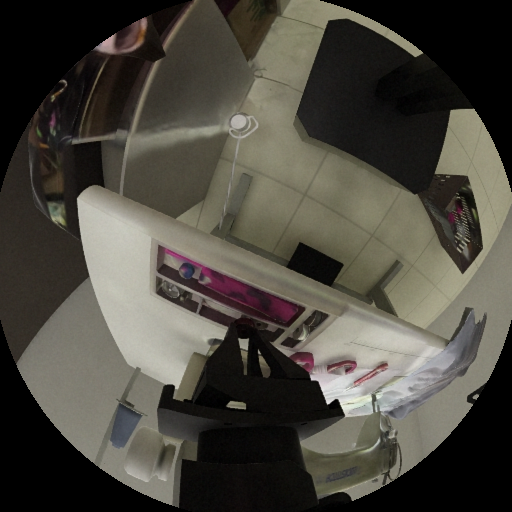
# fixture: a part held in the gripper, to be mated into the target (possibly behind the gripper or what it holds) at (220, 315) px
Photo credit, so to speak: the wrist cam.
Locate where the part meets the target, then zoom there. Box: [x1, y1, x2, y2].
[170, 250, 330, 410]
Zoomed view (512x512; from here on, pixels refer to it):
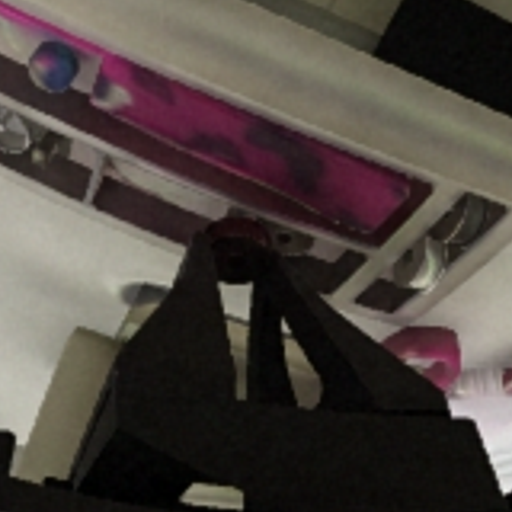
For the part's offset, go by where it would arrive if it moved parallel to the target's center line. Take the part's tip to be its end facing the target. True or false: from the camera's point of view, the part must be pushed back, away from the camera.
True
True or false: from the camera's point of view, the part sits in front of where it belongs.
True
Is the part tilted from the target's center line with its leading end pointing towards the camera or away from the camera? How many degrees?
10° away
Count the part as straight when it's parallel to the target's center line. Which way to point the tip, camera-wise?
Toward the camera.
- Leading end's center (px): x=236, y=241
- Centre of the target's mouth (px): x=160, y=209
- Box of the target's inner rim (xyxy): [88, 153, 241, 256]
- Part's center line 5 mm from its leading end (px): x=236, y=253
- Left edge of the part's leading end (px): x=201, y=234
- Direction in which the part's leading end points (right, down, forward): [-0.05, -0.40, 0.92]
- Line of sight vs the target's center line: 53°
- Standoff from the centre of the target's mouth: 9.7 mm
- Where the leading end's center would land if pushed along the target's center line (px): x=241, y=216
